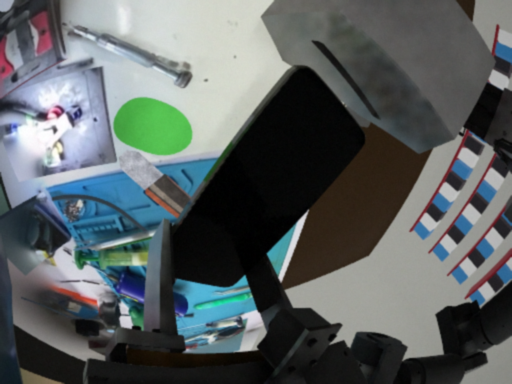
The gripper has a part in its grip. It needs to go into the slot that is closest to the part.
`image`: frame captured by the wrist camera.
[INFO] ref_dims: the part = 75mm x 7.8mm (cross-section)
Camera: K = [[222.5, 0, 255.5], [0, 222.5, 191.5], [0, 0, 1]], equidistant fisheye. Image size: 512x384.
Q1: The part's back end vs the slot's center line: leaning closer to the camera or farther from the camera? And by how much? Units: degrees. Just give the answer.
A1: 4° closer
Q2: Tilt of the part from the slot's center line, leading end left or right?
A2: Right
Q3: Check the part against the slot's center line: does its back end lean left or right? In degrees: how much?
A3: 2° left
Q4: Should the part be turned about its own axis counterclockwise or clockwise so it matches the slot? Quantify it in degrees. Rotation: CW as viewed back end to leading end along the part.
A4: 5° clockwise
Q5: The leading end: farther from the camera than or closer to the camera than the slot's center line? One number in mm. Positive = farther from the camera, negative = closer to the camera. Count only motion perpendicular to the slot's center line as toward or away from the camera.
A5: 0.0
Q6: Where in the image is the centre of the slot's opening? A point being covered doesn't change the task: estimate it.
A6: [353, 85]
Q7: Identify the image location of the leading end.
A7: [340, 102]
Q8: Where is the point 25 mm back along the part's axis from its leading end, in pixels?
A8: [314, 134]
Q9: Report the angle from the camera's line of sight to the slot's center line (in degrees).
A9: 74
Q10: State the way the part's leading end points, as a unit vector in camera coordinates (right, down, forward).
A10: [0.61, -0.74, -0.29]
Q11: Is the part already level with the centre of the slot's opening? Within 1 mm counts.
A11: No
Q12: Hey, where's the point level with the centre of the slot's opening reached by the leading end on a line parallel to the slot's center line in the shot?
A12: [353, 85]
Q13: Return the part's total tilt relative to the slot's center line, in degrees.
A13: 4
